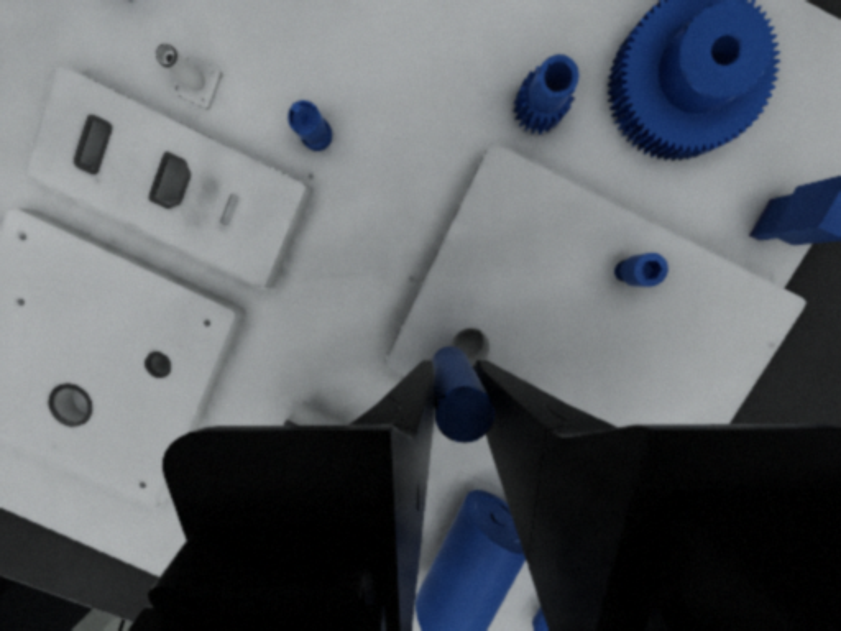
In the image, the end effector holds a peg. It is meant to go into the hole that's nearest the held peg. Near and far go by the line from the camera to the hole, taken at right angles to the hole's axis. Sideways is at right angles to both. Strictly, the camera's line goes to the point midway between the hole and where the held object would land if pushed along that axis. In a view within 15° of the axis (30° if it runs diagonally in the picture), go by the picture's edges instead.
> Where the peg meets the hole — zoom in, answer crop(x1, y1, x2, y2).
crop(380, 250, 550, 420)
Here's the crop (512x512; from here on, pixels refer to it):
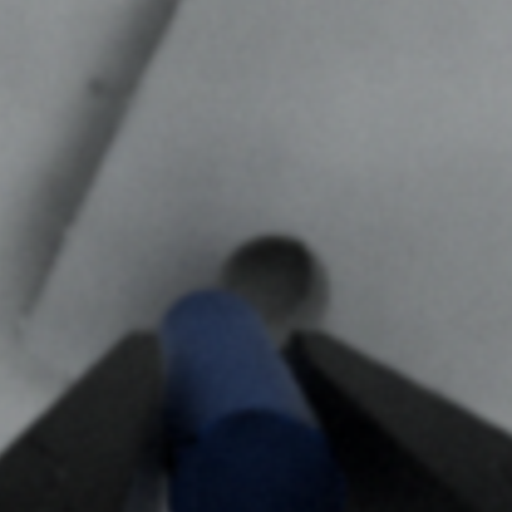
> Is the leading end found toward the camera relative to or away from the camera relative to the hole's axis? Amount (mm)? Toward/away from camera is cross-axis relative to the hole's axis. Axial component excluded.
2.4 mm away
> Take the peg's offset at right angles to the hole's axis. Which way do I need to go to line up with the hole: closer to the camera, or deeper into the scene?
Closer to the camera.
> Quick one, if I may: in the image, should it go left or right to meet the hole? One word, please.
right
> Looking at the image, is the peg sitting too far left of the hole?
Yes
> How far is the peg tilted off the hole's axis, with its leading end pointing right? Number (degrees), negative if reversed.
-1
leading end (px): (210, 341)
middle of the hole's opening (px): (273, 292)
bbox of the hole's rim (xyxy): [215, 236, 330, 348]
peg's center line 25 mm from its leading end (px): (230, 400)
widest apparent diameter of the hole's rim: 115 px
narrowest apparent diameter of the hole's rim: 111 px
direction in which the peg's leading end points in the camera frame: [0.00, -0.12, 0.99]
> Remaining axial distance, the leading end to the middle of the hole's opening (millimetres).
Hard to tell from this far: about 0 to 8 mm. A closer look would help.
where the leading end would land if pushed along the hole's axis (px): (209, 337)
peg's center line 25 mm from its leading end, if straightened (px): (227, 399)
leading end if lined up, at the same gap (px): (274, 295)
